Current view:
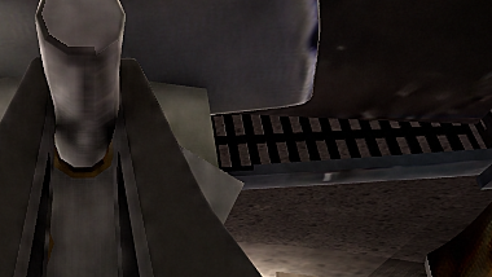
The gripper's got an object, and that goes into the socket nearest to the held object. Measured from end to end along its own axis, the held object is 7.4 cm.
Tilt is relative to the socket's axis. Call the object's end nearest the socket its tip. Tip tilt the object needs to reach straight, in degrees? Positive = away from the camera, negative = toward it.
-11°
